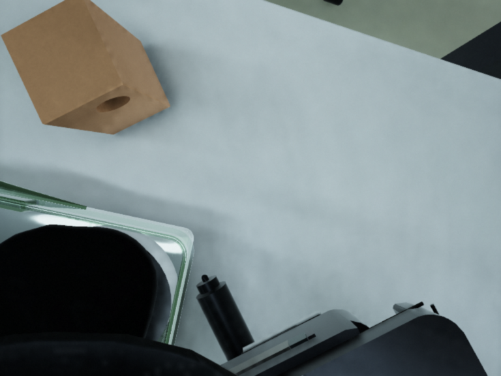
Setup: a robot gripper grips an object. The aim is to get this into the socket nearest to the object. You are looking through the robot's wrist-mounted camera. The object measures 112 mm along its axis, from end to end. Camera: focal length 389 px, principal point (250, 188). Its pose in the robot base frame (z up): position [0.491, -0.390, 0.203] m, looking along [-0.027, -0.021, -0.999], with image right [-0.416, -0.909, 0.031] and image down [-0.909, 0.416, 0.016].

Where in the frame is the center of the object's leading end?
(203, 274)
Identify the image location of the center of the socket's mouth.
(113, 104)
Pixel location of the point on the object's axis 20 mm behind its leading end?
(225, 320)
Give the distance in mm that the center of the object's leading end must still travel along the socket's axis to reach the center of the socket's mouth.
76 mm
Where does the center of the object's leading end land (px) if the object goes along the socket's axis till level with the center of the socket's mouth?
(120, 96)
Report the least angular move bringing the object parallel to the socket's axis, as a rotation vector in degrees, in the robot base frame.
[0, 0, -1]
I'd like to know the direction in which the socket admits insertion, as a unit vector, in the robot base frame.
[1.00, 0.00, 0.00]
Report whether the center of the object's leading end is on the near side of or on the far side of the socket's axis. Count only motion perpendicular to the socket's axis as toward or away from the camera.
near side
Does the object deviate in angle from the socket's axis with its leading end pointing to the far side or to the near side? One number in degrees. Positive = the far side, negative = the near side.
1
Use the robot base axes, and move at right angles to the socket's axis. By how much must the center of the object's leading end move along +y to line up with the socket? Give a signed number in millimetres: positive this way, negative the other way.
5
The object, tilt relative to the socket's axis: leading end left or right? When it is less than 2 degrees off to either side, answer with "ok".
ok
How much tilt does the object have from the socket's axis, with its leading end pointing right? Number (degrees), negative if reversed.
-1
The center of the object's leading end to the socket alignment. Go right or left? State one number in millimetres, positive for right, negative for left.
-4
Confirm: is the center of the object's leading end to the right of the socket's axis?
yes
